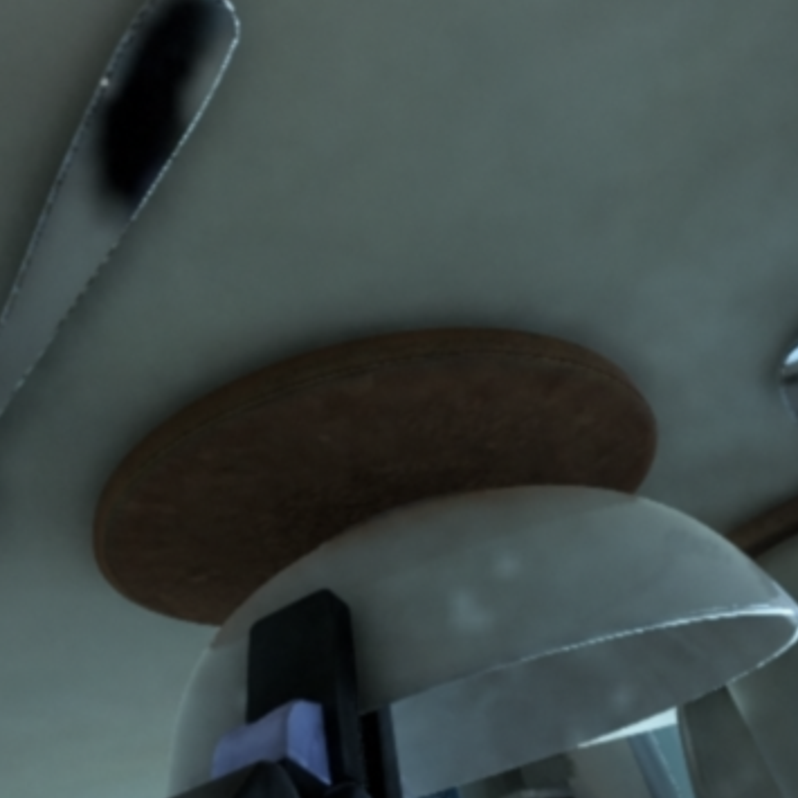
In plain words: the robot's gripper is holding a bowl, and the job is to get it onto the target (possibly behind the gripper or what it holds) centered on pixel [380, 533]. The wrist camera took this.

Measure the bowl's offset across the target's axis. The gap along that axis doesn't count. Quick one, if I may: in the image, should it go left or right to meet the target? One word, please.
left
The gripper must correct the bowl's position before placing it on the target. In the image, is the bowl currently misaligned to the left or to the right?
To the right
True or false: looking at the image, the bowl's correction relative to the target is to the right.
False
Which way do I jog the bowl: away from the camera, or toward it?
toward
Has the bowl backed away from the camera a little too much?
Yes
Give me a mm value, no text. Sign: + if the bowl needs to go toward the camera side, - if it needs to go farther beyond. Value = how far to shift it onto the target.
8.8
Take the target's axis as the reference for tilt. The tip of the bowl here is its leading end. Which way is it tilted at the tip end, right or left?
left
